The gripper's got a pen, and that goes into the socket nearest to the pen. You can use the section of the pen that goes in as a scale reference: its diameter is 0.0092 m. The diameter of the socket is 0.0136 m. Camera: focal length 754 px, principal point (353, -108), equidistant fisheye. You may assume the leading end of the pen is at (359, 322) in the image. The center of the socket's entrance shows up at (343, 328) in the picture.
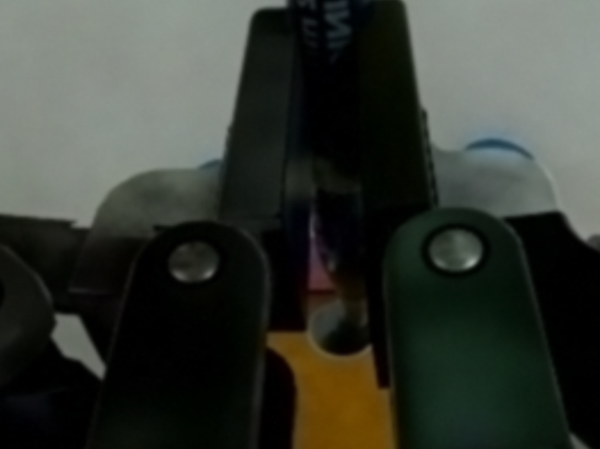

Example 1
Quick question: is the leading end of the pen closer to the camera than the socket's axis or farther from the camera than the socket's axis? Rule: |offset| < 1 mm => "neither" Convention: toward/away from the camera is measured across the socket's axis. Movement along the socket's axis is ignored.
Closer

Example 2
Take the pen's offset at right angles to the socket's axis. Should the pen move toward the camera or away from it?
away

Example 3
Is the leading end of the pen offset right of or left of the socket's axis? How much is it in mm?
Right, 3.2 mm

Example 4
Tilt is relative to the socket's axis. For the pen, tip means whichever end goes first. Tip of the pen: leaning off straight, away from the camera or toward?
Away

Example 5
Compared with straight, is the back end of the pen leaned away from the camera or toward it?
Toward the camera

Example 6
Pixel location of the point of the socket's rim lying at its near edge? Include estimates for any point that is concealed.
(346, 355)

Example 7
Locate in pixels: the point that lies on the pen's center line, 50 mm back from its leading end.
(344, 170)

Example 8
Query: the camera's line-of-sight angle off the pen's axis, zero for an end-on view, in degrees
28°

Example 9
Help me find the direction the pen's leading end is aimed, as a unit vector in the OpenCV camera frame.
[0.05, 0.87, 0.49]

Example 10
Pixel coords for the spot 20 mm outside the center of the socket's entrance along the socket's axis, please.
(336, 274)

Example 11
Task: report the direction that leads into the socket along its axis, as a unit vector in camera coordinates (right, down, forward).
[0.06, 0.90, 0.42]

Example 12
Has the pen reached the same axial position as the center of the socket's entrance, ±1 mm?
No

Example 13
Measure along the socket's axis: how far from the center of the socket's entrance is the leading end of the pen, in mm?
4.6 mm

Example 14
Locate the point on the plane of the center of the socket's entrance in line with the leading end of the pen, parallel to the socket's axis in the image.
(360, 333)
